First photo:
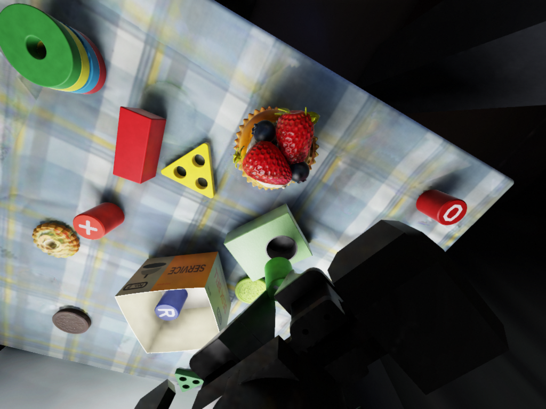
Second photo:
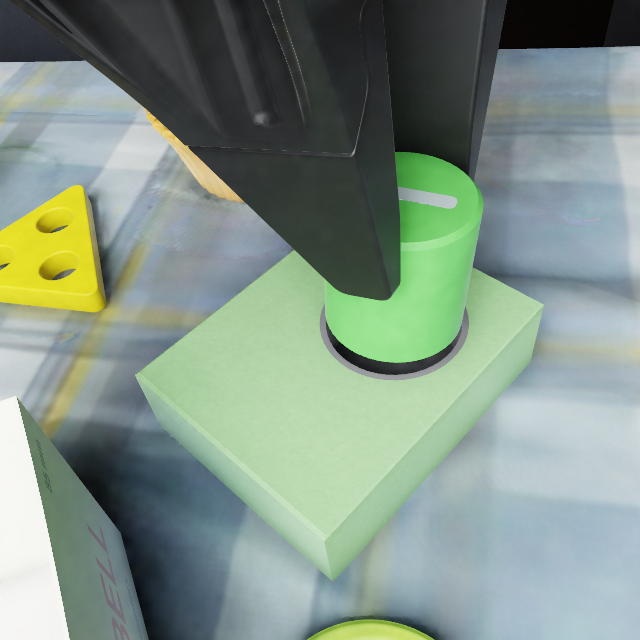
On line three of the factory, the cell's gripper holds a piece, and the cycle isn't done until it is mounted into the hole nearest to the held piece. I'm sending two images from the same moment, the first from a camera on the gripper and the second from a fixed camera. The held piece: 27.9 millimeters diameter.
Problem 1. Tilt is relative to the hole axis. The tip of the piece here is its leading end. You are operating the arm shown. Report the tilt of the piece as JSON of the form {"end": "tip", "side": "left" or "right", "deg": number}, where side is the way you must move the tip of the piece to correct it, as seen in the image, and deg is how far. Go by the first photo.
{"end": "tip", "side": "right", "deg": 4}
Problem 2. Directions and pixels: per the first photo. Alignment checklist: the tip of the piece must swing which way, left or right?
right
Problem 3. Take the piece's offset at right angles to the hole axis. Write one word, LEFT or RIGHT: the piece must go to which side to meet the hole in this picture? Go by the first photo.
RIGHT
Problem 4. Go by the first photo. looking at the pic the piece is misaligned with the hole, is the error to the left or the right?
to the left
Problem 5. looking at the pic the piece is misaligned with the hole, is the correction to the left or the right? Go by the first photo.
to the right
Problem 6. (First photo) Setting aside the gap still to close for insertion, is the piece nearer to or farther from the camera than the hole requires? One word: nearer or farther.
farther
